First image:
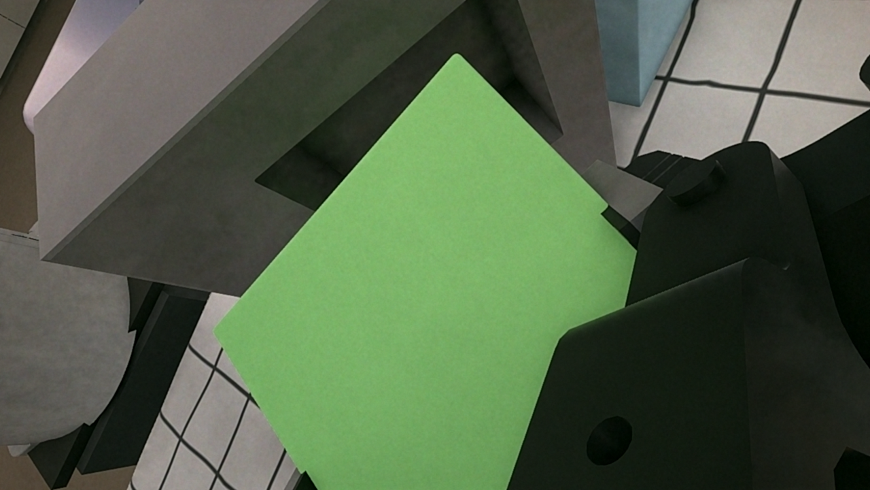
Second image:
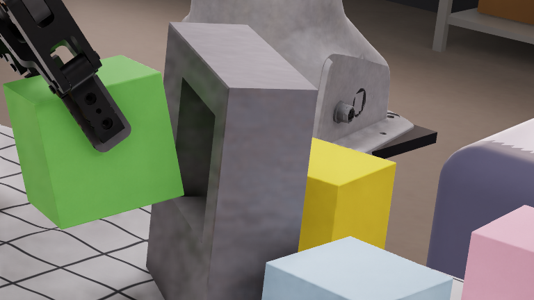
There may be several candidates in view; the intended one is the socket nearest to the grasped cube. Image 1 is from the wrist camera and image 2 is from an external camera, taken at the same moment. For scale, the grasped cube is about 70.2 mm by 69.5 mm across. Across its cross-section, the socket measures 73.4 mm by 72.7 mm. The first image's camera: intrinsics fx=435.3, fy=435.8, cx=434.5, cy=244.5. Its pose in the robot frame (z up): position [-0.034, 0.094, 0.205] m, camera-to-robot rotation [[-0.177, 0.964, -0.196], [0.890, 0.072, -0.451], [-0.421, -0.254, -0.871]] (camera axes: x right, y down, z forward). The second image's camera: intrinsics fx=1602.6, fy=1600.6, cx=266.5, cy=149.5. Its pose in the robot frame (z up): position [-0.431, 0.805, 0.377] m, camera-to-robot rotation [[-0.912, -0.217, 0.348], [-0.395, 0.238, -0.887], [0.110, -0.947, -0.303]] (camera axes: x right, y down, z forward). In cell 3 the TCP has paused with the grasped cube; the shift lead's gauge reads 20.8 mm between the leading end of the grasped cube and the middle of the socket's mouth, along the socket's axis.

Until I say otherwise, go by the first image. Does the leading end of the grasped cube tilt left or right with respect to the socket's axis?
Left
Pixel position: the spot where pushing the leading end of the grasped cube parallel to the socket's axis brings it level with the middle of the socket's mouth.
(373, 159)
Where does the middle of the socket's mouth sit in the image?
(437, 153)
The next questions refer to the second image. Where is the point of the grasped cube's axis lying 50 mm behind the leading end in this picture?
(66, 145)
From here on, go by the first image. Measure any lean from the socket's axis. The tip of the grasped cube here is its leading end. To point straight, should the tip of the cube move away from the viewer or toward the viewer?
away
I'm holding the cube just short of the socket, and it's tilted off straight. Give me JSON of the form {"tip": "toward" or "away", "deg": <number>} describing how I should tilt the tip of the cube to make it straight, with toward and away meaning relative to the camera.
{"tip": "away", "deg": 12}
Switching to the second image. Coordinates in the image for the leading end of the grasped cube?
(152, 123)
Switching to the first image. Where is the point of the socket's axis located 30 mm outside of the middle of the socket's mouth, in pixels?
(486, 232)
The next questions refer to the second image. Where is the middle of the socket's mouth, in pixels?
(191, 158)
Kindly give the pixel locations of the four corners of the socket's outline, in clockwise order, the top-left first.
(182, 76), (215, 115), (201, 243), (170, 196)
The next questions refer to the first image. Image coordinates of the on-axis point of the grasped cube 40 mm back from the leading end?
(510, 346)
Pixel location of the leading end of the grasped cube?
(404, 217)
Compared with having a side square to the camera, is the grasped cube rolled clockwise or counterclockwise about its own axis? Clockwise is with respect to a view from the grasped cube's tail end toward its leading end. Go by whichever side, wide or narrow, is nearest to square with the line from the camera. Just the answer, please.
Counterclockwise
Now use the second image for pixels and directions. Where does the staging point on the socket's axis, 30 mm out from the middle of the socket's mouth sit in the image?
(139, 157)
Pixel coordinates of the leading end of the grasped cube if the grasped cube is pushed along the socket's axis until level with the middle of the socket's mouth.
(188, 123)
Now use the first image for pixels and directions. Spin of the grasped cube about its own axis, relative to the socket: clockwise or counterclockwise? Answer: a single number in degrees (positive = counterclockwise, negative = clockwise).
7
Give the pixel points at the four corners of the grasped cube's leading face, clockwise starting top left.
(455, 49), (534, 142), (382, 291), (209, 330)
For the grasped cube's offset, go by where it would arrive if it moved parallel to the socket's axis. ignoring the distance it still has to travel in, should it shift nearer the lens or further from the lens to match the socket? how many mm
further from the lens, 13 mm
